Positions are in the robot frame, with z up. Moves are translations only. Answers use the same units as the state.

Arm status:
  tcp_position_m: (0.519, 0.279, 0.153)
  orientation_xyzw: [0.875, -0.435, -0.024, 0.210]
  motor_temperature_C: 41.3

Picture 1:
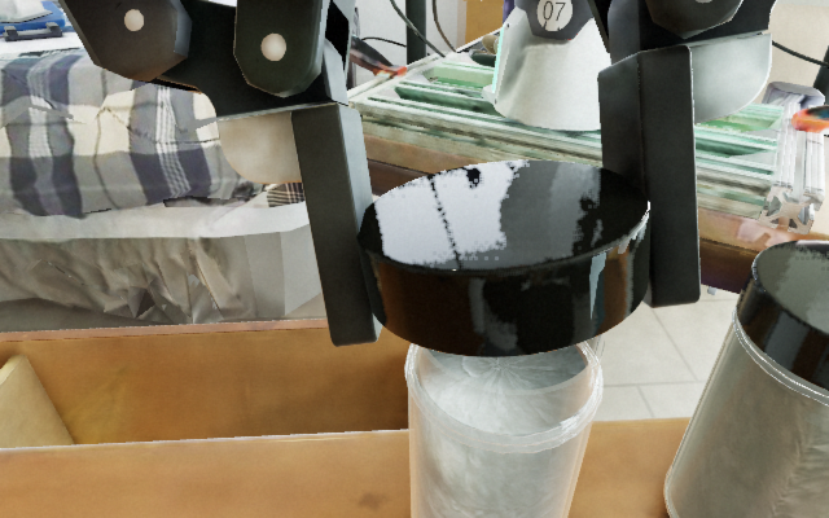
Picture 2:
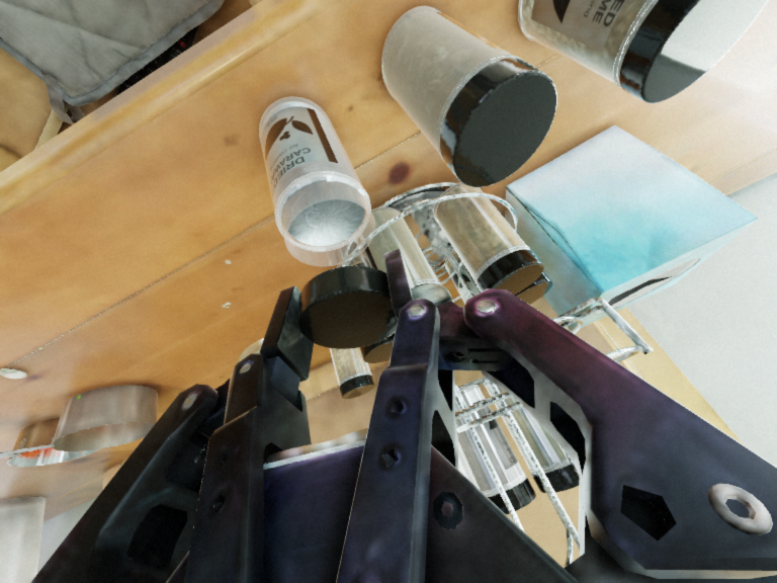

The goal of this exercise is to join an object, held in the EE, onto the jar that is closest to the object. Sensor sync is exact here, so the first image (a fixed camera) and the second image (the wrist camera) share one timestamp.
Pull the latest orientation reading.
[0.875, -0.435, -0.024, 0.210]
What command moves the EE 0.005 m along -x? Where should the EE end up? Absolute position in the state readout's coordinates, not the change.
(0.514, 0.279, 0.153)
